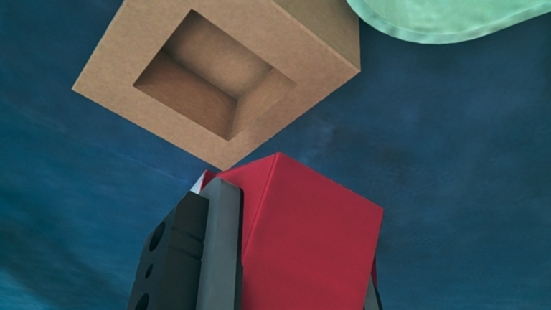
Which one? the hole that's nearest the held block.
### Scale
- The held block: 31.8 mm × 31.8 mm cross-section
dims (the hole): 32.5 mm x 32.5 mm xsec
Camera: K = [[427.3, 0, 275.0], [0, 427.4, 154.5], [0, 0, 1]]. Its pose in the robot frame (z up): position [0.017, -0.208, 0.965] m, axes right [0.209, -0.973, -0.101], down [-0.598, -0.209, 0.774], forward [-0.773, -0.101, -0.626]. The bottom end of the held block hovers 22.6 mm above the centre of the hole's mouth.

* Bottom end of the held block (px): (295, 189)
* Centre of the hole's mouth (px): (213, 85)
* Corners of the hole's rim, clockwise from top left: (191, 8), (298, 84), (228, 141), (131, 85)
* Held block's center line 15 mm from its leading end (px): (278, 246)
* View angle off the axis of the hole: 44°
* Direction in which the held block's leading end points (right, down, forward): [0.29, -0.88, 0.37]
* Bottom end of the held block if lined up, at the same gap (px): (194, 150)
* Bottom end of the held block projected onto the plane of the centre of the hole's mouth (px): (301, 124)
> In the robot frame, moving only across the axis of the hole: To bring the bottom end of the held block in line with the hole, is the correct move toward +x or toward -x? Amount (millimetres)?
7.4 mm +x
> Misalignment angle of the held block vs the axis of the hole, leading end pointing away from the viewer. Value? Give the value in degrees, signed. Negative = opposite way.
-17
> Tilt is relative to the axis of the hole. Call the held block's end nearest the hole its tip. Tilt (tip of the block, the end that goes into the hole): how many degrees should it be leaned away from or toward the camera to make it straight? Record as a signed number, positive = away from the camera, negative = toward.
17°
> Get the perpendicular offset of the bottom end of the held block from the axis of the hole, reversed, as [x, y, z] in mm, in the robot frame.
[7.4, 26.3, 0.0]
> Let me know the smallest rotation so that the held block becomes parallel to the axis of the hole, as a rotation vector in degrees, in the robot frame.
[8, 18, 0]
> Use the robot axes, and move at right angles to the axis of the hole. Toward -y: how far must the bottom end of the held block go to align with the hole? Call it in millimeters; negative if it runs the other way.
-26.3
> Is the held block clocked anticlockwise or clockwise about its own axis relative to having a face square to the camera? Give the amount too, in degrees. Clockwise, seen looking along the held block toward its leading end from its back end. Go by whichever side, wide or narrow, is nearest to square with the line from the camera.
30° clockwise
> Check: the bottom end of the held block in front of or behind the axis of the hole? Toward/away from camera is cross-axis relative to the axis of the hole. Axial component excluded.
Behind
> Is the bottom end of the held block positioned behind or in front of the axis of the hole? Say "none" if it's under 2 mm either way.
Behind
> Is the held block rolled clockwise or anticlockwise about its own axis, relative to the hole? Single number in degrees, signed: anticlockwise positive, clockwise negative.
3
